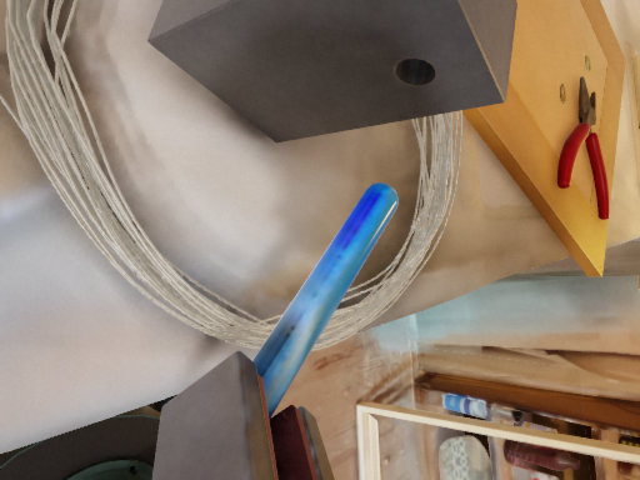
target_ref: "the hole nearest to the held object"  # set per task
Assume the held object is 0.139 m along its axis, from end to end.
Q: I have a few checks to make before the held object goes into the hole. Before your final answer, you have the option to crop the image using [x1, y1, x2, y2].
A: [200, 0, 560, 360]
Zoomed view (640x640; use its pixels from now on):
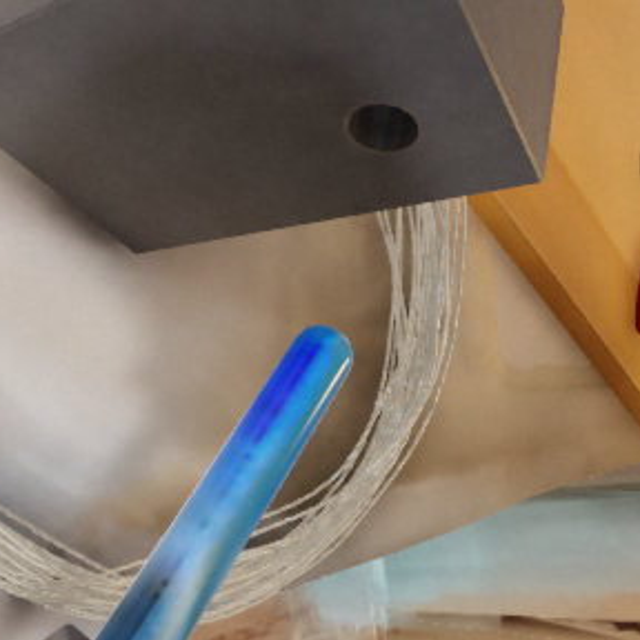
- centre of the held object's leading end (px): (331, 340)
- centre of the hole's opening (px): (382, 128)
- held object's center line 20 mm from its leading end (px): (265, 443)
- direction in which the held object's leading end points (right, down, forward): [0.50, -0.73, 0.47]
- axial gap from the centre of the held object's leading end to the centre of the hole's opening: 36.7 mm
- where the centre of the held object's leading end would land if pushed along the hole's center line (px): (371, 126)

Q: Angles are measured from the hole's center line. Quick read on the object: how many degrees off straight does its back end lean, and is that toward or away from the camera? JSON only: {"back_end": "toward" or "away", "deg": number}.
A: {"back_end": "toward", "deg": 17}

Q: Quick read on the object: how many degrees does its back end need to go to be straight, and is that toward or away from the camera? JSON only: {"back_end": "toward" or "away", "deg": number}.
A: {"back_end": "away", "deg": 17}

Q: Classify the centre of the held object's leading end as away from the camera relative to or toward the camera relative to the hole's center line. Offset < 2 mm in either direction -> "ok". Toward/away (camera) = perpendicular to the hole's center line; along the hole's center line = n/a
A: ok

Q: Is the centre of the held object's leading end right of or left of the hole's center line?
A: left

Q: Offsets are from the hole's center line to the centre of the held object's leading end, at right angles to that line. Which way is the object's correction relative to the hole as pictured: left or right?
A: Right

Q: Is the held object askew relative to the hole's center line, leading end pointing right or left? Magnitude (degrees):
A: 17 degrees right
